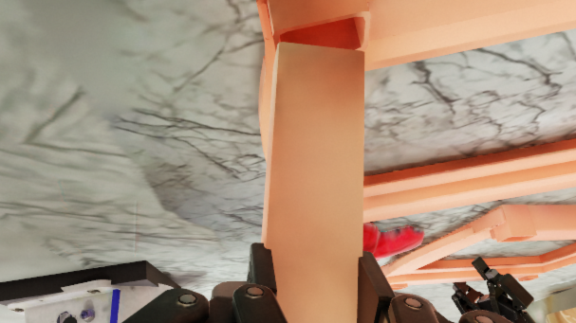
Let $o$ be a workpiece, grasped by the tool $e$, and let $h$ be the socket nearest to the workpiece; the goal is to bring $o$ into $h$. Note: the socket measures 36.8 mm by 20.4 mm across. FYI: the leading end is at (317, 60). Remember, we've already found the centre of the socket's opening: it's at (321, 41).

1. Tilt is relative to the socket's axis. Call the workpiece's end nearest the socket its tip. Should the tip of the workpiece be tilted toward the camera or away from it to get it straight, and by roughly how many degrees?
Away from the camera, 3°

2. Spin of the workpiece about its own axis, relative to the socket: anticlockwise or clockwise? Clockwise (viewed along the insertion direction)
Clockwise

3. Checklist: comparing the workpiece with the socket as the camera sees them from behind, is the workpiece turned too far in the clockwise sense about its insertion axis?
Yes

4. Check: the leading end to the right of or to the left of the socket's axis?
Left

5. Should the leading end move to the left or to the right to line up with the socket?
Right

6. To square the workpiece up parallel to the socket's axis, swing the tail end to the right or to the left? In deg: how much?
12° right

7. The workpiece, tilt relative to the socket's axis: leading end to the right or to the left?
Right

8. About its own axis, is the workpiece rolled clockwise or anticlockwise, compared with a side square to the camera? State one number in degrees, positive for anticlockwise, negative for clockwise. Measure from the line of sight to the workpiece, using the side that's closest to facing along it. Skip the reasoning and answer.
-10

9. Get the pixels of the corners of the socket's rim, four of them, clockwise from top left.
(276, 33), (366, 13), (363, 48), (282, 65)

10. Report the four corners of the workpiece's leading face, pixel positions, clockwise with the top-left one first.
(278, 41), (366, 51), (352, 78), (272, 69)

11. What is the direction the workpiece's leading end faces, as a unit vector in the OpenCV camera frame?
[0.07, -0.96, 0.25]

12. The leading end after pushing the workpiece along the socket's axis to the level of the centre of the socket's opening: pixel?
(313, 42)

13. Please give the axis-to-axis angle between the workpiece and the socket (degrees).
13
